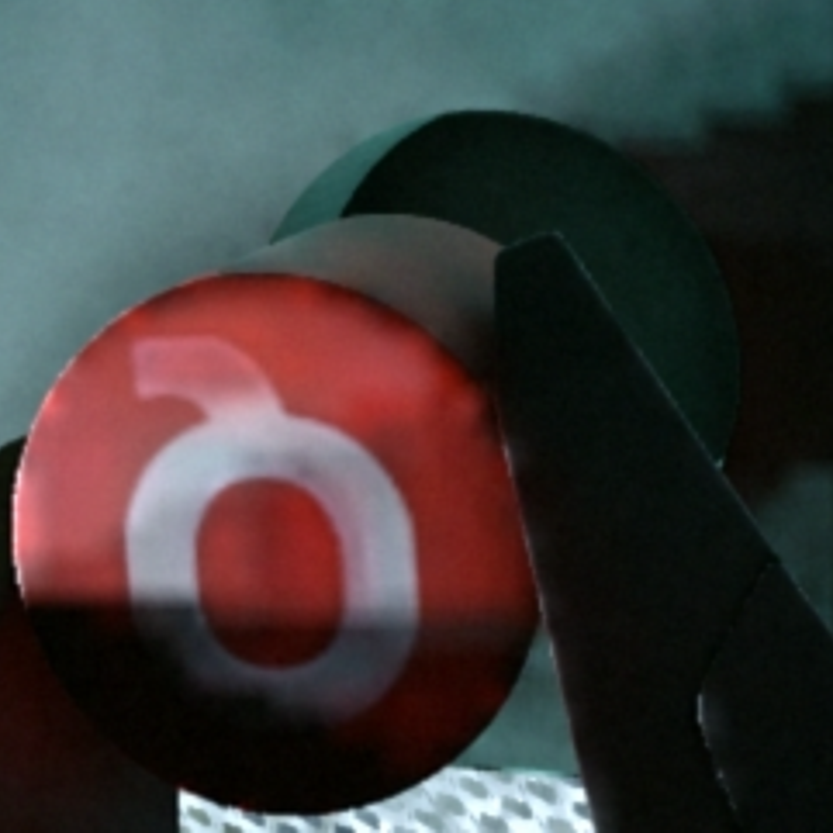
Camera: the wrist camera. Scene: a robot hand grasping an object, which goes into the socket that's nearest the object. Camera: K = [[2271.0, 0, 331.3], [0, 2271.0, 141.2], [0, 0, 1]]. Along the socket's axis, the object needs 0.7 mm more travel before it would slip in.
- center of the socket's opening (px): (485, 361)
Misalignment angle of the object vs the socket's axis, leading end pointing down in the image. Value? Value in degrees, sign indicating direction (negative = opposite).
0
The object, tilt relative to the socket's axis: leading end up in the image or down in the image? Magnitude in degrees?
0°
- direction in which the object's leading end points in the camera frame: [0.27, -0.08, 0.96]
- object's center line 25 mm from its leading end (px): (287, 532)
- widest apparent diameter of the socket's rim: 507 px
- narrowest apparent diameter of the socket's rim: 482 px
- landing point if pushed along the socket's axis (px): (399, 435)
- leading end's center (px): (397, 437)
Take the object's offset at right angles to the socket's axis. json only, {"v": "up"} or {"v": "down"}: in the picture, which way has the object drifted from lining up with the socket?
{"v": "down"}
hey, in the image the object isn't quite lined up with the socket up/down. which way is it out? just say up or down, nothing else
down
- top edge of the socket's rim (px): (486, 109)
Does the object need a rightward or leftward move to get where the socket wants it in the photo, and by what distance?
Rightward, 5.7 mm
